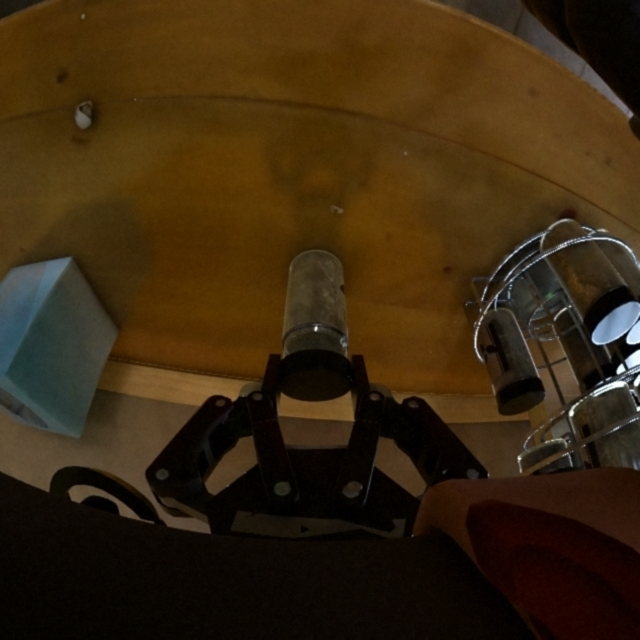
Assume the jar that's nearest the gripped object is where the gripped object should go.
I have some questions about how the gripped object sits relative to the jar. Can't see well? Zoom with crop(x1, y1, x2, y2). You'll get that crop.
crop(240, 300, 360, 420)
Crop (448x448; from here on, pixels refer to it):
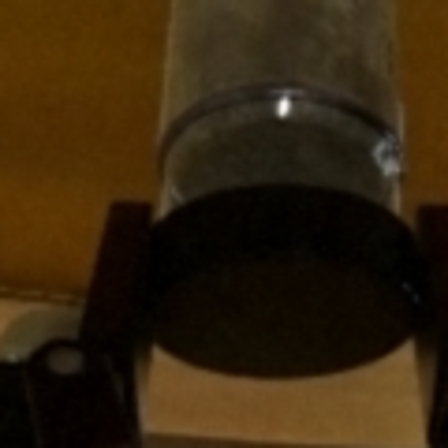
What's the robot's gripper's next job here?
Tilt the gripped object's back end 3.5 degrees towards the camera, pivoting on its leading end. Move the gripped object 2 mm away from the camera. Then guide it straight on.
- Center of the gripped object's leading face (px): (279, 256)
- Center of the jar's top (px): (280, 226)
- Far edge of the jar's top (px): (279, 288)
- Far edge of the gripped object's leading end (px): (278, 318)
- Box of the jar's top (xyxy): [159, 152, 400, 287]
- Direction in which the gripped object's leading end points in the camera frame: [-0.02, -0.79, 0.61]
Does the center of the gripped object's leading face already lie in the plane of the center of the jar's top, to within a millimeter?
No
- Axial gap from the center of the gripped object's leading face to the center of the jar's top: 8 mm
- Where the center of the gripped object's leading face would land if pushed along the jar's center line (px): (280, 217)
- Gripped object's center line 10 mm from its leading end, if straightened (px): (279, 309)
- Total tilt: 3.8 degrees
